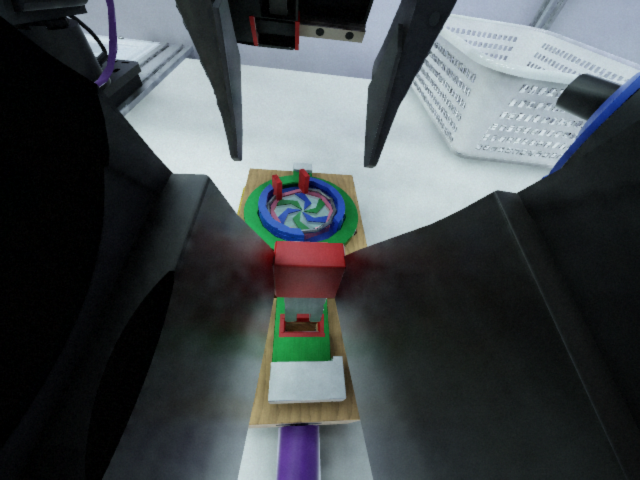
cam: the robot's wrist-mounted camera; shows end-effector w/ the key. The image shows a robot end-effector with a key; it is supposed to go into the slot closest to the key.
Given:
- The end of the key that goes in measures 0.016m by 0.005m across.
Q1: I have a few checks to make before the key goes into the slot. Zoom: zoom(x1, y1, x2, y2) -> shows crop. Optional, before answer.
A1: zoom(220, 230, 370, 380)
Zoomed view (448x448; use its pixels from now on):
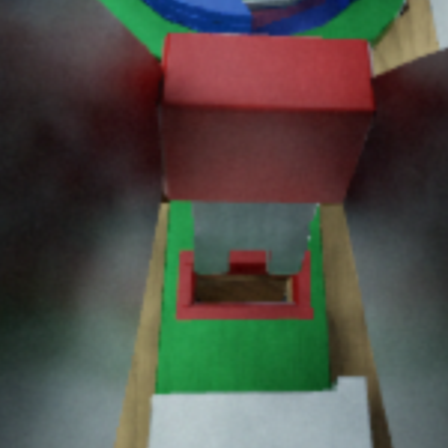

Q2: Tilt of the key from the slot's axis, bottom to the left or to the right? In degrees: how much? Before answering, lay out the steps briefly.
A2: Bottom at [246, 267]
50 mm back along its center line: [268, 80]
If it were straight, that would be at [272, 83]
The difference has a component of 4.5 px to the left
At about 9.66 px/mm, that's 4.5 / 9.66 = 0.5 mm
Its rear end leans asin(0.5 / 50) = 1° that way, so its bottom points to the right
So: Right, 1 deg

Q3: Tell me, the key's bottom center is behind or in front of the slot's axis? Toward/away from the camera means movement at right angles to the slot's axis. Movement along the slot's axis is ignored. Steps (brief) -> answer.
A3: Bottom at [246, 267], slot at [244, 283]
Gap along the axis ≈ 13.6 mm
Pushed straight in, it lands at [242, 297]
Its miss has a component of 13.8 px toward the viewer
Scale that way ≈ 5.83 px/mm
Offset = 13.8 / 5.83 = 2.4 mm
So: In front

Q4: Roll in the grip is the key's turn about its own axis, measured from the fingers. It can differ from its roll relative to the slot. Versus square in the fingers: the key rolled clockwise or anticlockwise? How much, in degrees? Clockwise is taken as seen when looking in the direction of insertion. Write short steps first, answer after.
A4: Across its bottom, its midline runs from [200, 266] to [292, 267]
Square in the fingers, that would run from [200, 265] to [292, 268]
So it's rolled about 1° anticlockwise
So: Anticlockwise, 1 deg

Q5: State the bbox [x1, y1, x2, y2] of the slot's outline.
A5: [192, 265, 295, 303]

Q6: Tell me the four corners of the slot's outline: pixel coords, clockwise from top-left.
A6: [194, 265], [294, 265], [295, 302], [192, 303]

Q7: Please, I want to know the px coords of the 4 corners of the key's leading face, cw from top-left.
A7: [200, 256], [291, 256], [292, 277], [199, 277]

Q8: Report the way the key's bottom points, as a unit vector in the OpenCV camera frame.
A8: [-0.10, 0.64, 0.76]

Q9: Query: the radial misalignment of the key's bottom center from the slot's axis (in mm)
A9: 2.4 mm
